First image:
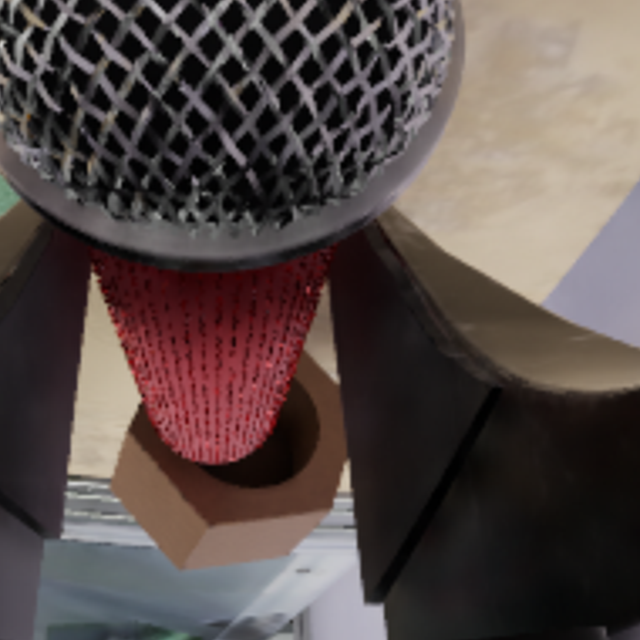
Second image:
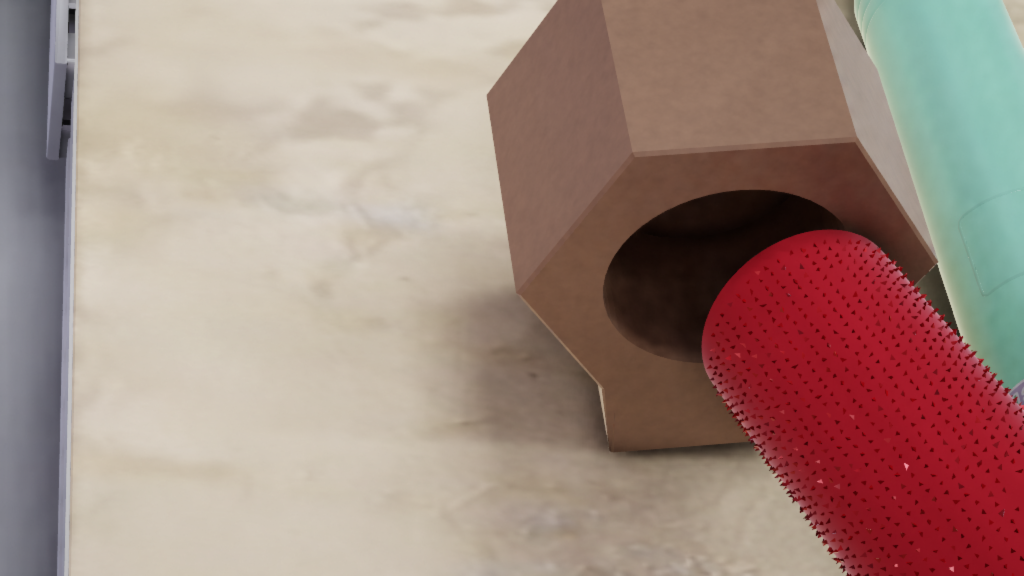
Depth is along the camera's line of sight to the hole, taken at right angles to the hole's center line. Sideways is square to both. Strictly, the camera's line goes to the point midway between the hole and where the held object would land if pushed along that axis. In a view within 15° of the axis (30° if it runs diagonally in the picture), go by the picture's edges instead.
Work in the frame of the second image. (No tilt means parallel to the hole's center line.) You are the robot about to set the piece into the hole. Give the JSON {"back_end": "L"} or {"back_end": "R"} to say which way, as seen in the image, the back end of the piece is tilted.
{"back_end": "R"}
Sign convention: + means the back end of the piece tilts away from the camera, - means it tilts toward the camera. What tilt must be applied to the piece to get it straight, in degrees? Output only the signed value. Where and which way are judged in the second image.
+9
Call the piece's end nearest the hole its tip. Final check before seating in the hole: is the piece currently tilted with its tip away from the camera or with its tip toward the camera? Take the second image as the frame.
It is tilted with its tip 9° away from the camera.
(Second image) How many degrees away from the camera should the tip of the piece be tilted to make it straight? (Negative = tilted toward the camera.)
-9°
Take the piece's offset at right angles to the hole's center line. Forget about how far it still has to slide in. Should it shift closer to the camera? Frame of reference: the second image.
Yes
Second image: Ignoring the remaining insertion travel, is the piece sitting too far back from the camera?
Yes.
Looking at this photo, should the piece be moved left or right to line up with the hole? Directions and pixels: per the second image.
It should be moved left.
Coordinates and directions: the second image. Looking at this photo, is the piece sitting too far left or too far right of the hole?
It's sitting too far right.
